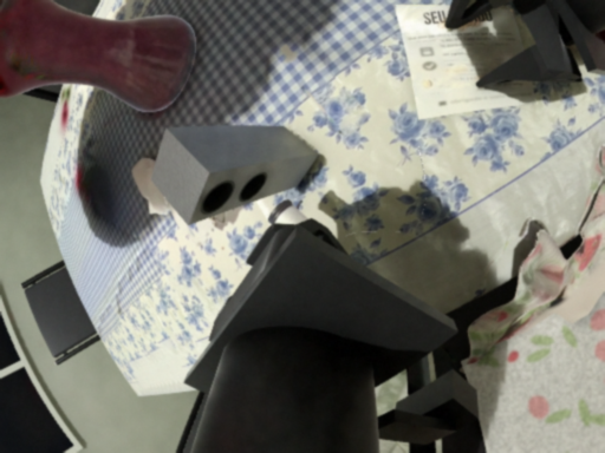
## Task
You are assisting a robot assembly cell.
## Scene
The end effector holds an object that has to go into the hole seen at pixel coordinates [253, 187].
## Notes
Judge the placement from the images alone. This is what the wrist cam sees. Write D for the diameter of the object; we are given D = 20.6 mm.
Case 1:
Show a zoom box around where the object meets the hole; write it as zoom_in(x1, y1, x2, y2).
zoom_in(190, 130, 310, 250)
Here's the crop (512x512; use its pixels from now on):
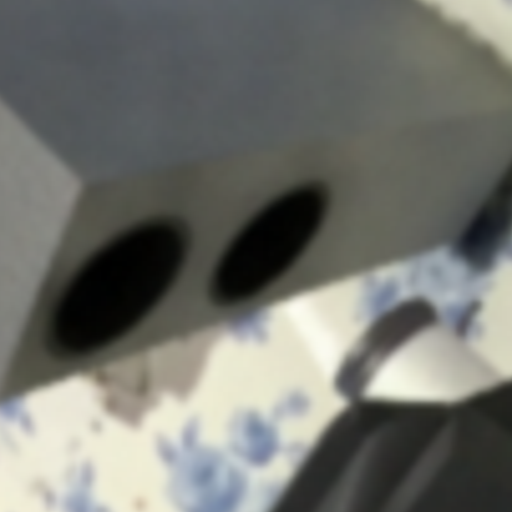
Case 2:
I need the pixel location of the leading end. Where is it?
(378, 344)
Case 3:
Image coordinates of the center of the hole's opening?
(270, 245)
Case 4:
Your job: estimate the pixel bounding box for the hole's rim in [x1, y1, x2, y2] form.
[216, 189, 322, 298]
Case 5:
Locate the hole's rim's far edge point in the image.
(289, 263)
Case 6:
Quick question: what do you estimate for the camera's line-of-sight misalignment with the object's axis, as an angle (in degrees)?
73
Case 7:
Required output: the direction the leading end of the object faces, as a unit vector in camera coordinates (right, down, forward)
[-0.72, -0.67, 0.20]
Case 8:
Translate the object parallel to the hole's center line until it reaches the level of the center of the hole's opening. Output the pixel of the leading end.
(292, 264)
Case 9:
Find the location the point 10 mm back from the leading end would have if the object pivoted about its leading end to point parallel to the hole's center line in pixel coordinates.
(423, 386)
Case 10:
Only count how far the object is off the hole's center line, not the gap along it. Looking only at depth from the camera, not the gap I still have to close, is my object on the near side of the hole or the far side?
It's on the far side.
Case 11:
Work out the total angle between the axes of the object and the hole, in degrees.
1
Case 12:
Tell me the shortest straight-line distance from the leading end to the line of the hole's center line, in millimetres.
12.3
